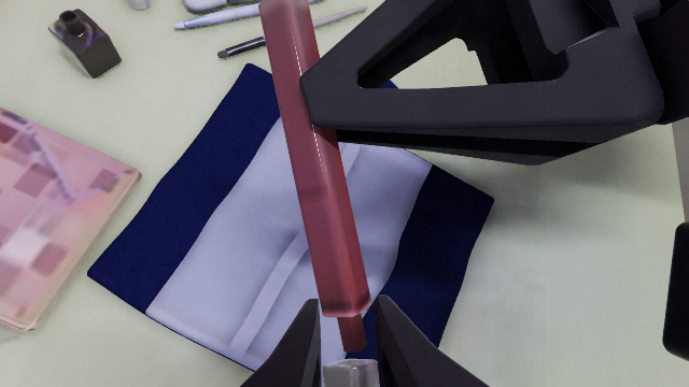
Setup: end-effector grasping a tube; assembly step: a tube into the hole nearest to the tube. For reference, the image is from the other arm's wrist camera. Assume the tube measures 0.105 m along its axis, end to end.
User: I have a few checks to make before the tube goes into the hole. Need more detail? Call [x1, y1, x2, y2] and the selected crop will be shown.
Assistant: [290, 247, 430, 387]
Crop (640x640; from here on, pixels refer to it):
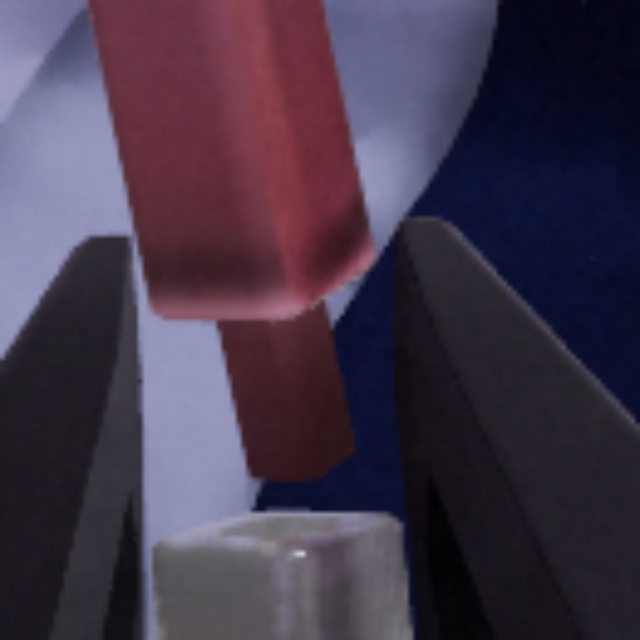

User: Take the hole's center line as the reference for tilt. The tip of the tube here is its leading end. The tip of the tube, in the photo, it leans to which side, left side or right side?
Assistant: right

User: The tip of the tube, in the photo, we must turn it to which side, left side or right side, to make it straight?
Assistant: left

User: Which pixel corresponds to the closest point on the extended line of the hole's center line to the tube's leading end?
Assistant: [274, 477]

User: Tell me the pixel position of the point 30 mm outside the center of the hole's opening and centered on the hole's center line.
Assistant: [238, 23]

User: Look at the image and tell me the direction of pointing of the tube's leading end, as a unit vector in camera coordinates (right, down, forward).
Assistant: [0.20, 0.98, -0.02]

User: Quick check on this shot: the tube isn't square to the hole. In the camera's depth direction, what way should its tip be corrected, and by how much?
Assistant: Toward the camera, 14°

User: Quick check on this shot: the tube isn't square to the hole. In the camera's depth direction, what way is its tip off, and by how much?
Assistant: Away from the camera, 14°

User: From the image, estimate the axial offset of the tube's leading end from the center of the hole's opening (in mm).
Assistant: 2.8 mm

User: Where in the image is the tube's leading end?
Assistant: [301, 459]

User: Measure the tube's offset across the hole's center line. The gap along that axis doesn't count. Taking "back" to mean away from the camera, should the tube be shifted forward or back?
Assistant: forward

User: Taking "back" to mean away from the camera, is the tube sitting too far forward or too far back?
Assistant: too far back

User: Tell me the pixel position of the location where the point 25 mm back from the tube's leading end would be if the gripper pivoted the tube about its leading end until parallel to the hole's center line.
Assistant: [270, 67]

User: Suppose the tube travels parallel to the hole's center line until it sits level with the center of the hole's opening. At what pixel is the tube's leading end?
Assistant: [305, 506]

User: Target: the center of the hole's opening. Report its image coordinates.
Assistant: [277, 527]
